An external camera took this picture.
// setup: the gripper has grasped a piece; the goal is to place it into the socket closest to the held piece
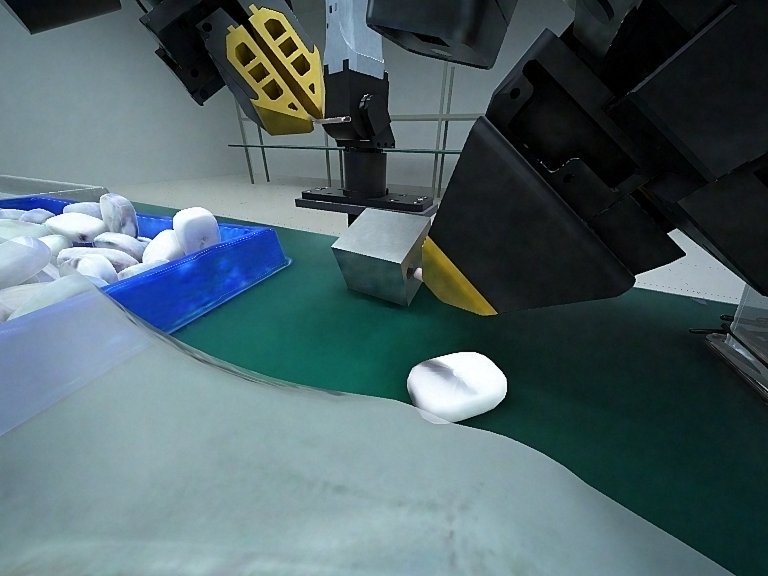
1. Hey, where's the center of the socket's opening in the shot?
(409, 271)

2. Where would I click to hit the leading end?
(416, 271)

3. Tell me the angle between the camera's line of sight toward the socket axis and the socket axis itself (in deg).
69°

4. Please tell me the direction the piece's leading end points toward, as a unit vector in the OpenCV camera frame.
[-0.83, -0.48, 0.31]

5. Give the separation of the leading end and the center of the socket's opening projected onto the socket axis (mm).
4.9 mm

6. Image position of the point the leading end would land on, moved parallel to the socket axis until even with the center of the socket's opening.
(407, 269)

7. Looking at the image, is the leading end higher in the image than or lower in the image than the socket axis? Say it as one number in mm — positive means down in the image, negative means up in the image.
-0.6

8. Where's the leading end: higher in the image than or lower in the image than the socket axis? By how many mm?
higher, 0.6 mm

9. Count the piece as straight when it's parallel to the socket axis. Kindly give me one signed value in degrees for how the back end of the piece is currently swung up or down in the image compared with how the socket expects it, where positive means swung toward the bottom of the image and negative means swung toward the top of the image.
+14°

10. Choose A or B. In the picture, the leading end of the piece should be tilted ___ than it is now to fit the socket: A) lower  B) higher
A

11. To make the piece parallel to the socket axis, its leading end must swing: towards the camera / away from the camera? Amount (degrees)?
away, 6°

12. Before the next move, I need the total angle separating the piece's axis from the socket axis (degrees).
15°
